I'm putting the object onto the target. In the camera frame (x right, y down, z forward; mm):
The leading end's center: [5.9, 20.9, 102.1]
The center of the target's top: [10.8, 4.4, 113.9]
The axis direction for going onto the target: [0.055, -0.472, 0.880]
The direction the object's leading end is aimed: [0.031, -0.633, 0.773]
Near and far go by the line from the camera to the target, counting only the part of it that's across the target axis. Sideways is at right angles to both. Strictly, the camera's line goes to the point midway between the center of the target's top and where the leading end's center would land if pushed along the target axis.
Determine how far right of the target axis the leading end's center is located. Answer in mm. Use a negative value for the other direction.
-4
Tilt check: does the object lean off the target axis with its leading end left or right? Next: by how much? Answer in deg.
Left, 0.8°
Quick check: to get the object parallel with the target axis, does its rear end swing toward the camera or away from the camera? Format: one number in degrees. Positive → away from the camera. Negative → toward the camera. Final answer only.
-11.1
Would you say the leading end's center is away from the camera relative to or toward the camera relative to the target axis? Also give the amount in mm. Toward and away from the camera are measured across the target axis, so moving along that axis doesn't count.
Away, 9 mm
